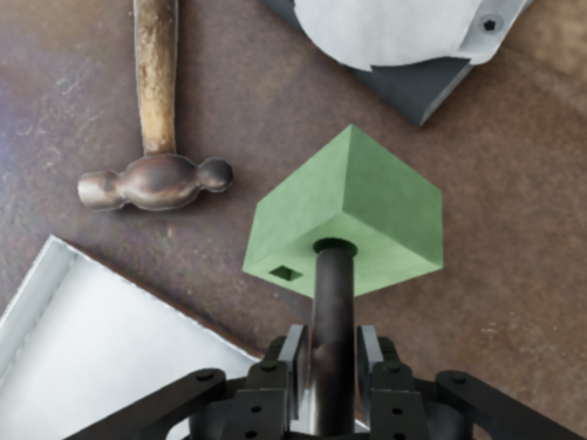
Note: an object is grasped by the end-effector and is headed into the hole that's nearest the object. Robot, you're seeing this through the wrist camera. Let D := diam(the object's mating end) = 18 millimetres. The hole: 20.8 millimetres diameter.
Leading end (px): [334, 255]
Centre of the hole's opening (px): [335, 249]
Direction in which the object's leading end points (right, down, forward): [0.03, -0.92, 0.40]

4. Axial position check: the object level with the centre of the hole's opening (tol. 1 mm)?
Yes
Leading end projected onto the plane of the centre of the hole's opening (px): [335, 253]

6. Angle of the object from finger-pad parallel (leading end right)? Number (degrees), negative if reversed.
1

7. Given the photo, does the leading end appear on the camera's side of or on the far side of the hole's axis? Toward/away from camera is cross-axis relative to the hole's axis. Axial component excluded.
Far side

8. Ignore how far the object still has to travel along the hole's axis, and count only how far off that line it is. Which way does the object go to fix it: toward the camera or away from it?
Toward the camera, 4.2 mm.

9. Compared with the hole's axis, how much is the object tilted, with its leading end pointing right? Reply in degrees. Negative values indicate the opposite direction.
-5
